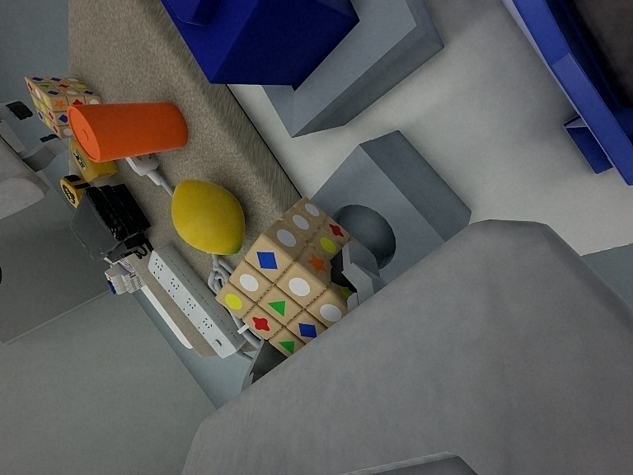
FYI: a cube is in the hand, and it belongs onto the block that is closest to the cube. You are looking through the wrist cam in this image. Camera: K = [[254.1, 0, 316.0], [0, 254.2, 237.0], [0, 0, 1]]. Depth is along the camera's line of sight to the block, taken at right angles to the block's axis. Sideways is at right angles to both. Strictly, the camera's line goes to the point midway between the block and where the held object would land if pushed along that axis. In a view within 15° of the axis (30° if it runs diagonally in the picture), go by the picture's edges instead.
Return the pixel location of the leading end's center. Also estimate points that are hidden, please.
(314, 251)

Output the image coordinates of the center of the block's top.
(359, 239)

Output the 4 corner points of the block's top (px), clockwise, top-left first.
(359, 143), (462, 261), (359, 308), (287, 225)

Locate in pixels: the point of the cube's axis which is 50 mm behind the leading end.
(284, 297)

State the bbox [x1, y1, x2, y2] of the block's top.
[287, 143, 462, 308]

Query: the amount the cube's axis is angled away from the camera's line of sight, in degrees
35°

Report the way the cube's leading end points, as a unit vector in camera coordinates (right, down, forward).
[0.30, -0.44, 0.85]

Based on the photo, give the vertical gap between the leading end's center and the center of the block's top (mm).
25.2 mm

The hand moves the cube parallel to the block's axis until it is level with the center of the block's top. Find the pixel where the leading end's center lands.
(331, 235)

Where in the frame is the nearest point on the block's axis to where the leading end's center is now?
(343, 256)

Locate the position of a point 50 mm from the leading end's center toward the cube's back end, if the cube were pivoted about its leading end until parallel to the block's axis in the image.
(264, 294)

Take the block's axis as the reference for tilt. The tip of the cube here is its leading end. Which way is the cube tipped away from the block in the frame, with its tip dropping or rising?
rising

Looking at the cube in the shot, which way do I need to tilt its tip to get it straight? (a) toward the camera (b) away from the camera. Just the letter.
a

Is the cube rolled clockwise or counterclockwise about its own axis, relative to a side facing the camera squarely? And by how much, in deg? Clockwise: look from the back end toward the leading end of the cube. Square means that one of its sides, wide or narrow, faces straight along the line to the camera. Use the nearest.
Clockwise, 9°

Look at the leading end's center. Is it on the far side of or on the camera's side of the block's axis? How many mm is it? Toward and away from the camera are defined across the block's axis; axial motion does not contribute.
Far side, 15.8 mm

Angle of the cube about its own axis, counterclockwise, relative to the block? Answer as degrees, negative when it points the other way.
4

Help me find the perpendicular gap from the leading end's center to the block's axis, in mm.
22.3 mm
